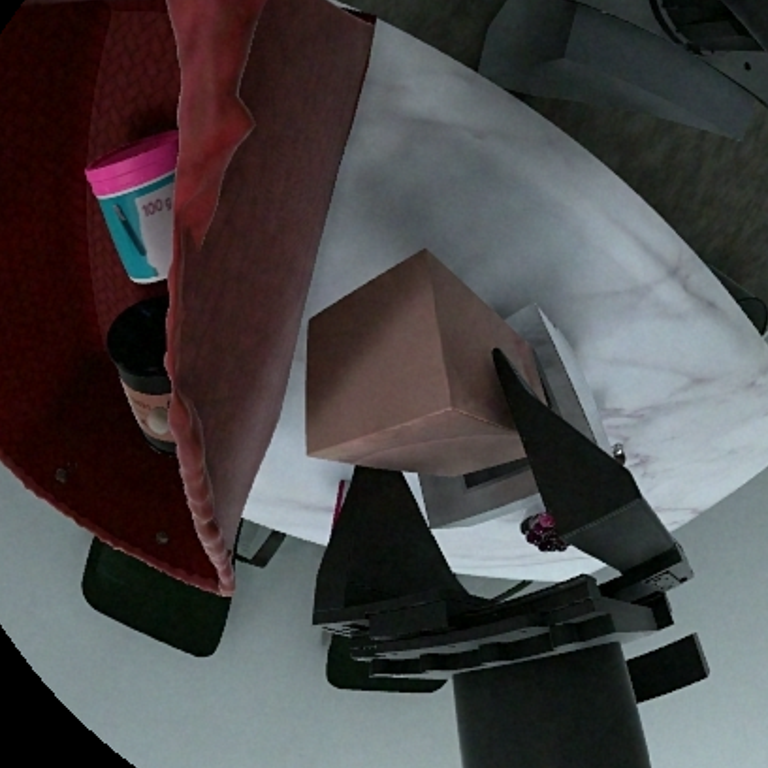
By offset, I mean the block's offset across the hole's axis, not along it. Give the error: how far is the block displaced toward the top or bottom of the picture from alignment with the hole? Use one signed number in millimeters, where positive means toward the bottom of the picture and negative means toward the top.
-3 mm
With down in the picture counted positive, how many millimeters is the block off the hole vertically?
-3 mm
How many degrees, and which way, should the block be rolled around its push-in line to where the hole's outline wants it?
6° counterclockwise.
